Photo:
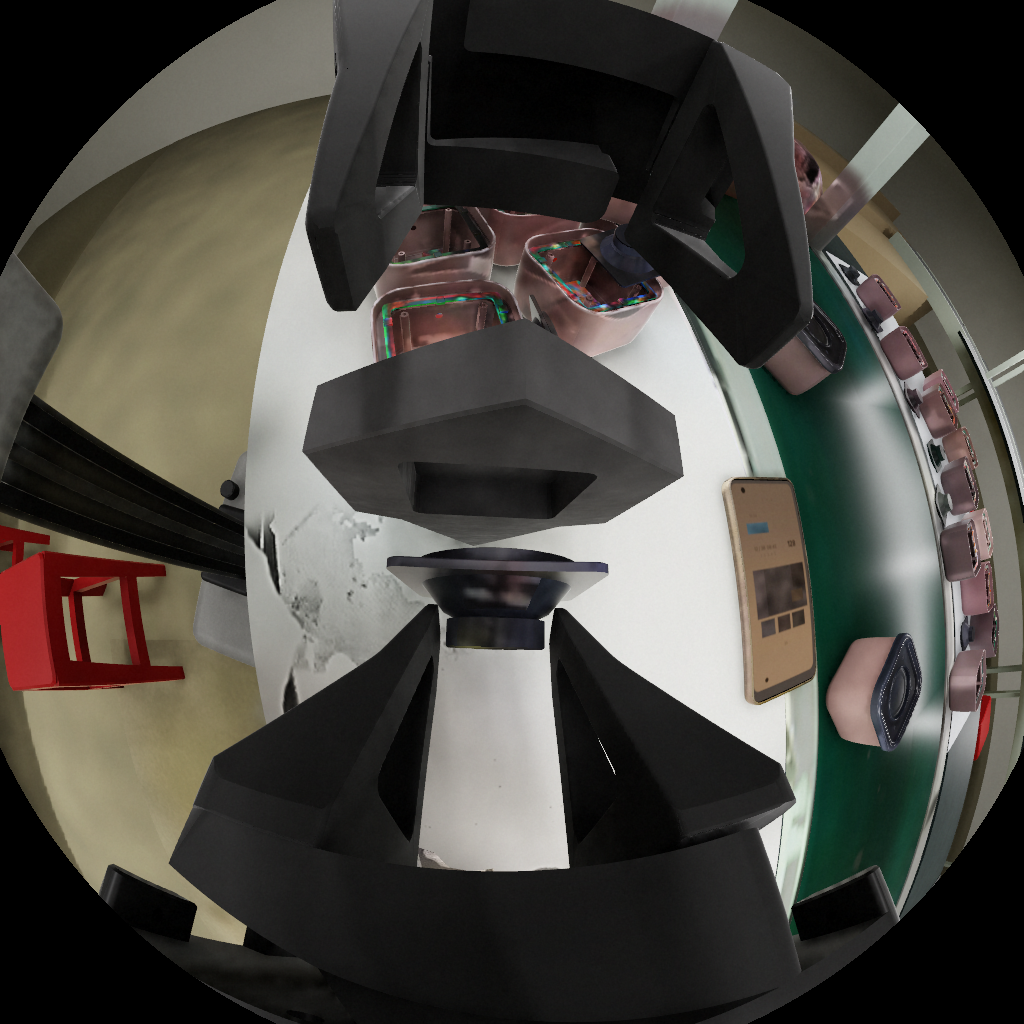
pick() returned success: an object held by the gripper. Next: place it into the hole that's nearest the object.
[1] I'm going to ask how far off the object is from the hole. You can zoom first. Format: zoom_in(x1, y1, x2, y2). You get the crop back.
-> zoom_in(390, 250, 810, 670)
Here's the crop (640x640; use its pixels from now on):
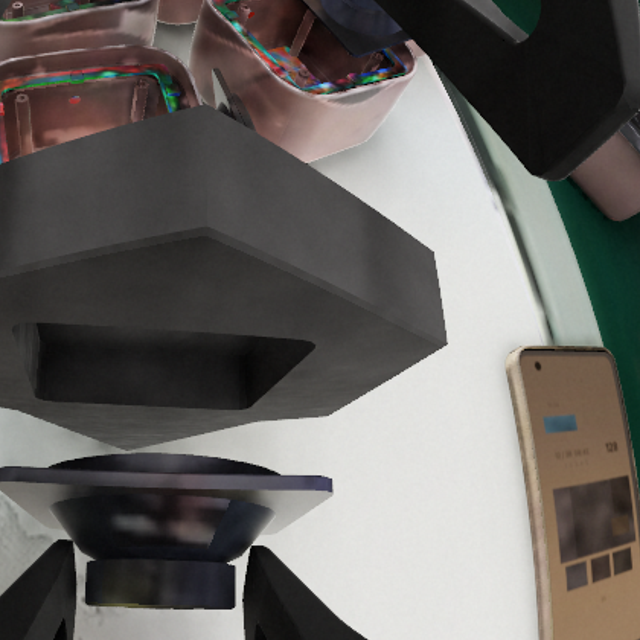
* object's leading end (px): (163, 479)
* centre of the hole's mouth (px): (153, 375)
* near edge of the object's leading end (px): (165, 446)
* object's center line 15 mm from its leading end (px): (161, 557)
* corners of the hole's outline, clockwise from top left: (8, 321), (322, 341), (246, 410), (36, 400)
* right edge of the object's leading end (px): (283, 482)
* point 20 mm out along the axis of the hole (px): (151, 471)
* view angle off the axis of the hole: 73°
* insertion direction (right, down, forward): [0.01, -0.97, 0.25]
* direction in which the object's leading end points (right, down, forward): [0.02, -0.94, 0.35]
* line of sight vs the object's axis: 77°
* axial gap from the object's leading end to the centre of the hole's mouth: 22.4 mm
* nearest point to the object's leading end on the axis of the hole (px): (151, 482)
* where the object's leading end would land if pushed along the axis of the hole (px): (165, 368)

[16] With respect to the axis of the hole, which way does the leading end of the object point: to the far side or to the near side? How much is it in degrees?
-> far side, 6°

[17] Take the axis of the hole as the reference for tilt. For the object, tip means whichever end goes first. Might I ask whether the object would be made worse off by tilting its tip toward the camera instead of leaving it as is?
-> No

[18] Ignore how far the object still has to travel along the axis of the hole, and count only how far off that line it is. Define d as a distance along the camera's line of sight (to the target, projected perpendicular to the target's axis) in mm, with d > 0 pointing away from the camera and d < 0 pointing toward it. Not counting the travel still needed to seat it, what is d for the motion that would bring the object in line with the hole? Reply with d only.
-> 5.3

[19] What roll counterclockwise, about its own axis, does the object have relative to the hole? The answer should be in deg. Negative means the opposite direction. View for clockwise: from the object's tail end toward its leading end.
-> 6
